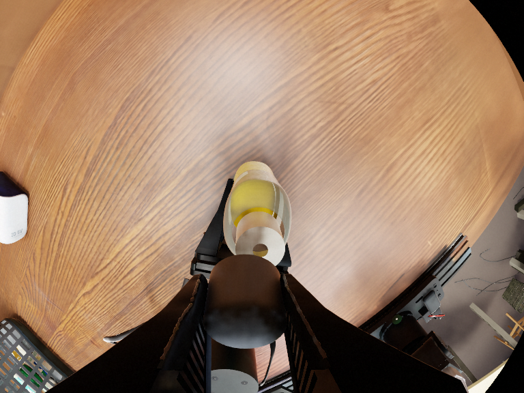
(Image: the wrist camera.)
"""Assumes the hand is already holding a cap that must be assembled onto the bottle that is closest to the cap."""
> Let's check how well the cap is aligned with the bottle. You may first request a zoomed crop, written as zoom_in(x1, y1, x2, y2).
zoom_in(120, 150, 310, 340)
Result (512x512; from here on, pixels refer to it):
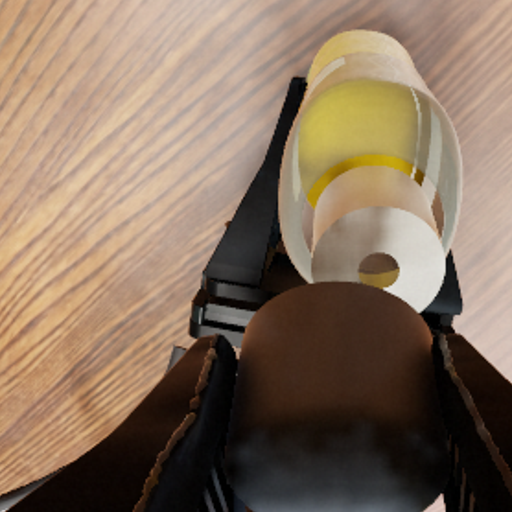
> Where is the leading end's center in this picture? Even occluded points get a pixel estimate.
[337, 357]
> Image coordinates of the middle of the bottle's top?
[378, 271]
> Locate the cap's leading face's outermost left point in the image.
[242, 358]
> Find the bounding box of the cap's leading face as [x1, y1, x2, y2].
[241, 281, 434, 419]
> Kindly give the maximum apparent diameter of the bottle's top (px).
135 px
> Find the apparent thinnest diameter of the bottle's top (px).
119 px
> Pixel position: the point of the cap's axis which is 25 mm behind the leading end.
[337, 476]
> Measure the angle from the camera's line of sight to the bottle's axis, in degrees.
27 deg
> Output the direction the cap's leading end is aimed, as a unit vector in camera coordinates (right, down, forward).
[-0.05, -0.38, 0.92]
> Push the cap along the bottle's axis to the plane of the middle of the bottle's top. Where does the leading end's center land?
[338, 296]
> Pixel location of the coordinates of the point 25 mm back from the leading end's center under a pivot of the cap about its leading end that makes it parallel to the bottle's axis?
[336, 459]
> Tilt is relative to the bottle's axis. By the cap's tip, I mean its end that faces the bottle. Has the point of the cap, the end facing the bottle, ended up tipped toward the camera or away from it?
Toward the camera
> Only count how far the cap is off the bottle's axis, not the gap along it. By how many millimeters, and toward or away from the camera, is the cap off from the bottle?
5.3 mm away from the camera.
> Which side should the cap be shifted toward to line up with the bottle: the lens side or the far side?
the lens side
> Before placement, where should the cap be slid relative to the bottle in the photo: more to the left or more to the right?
It should be slid more to the right.
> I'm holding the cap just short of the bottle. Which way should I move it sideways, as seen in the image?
Right.
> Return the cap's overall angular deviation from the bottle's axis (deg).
9 deg
